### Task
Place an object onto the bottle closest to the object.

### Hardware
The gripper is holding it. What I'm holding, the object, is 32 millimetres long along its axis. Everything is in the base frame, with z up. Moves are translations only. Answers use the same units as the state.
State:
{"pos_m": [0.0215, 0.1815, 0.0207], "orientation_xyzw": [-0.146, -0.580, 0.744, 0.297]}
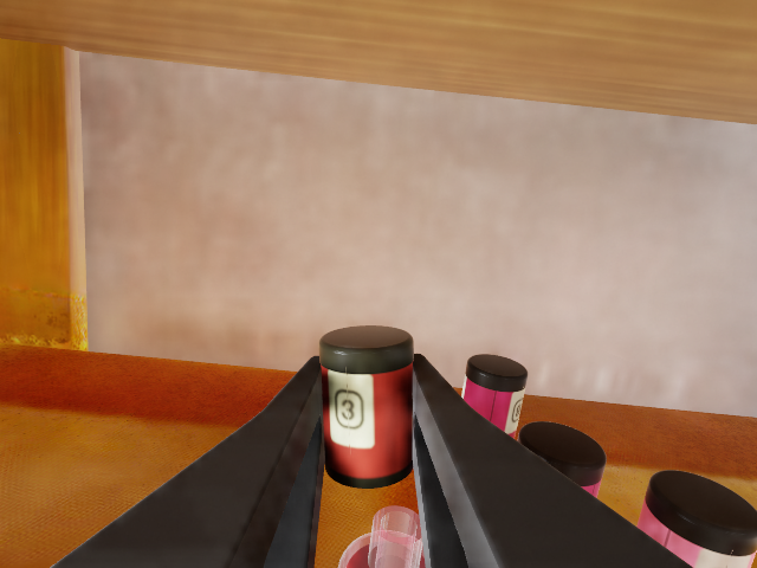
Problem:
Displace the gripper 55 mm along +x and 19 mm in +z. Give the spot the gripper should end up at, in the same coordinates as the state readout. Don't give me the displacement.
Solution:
[0.0765, 0.1815, 0.0397]

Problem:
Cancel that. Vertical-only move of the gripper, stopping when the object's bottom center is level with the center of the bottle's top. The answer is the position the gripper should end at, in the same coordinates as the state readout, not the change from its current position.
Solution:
[0.0215, 0.1815, 0.0054]
